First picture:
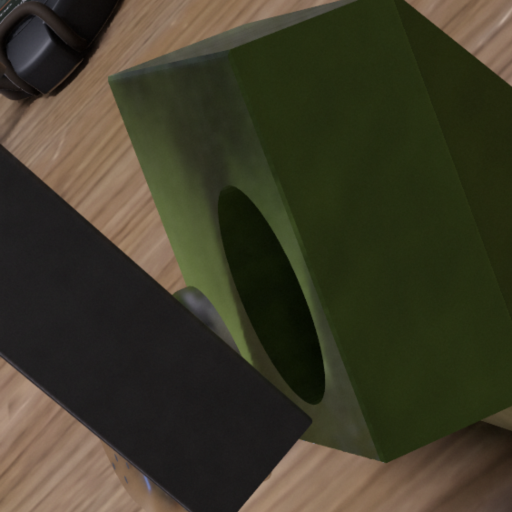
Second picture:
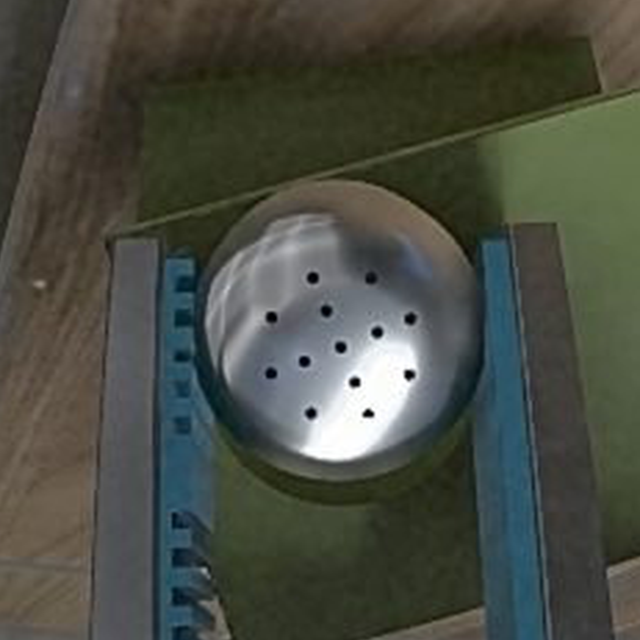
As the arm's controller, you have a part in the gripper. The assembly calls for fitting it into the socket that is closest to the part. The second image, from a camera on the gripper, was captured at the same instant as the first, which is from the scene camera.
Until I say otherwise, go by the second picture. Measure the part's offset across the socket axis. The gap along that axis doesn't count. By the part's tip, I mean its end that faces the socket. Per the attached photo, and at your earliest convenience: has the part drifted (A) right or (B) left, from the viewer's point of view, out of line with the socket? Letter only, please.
B
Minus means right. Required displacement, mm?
-1 mm
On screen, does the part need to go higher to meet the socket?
No
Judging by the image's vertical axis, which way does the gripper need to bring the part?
Down
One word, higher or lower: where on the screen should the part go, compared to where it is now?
lower
